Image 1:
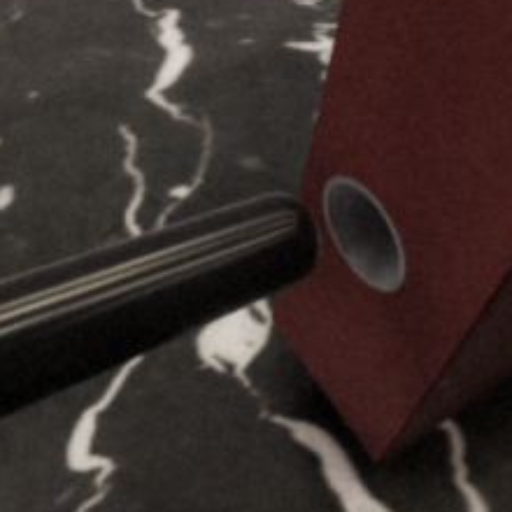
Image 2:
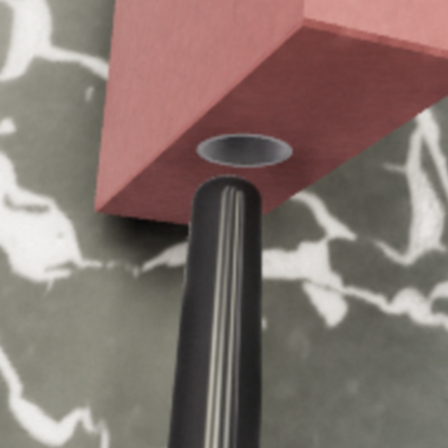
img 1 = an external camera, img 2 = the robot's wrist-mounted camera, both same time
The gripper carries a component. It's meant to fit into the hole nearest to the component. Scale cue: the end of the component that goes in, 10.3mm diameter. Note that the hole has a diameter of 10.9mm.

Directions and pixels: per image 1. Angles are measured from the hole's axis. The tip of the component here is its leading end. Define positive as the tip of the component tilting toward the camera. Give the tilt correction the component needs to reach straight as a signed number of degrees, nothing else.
5

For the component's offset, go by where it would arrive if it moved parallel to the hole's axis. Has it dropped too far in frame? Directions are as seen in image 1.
No

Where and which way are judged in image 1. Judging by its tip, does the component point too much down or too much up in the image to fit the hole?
down
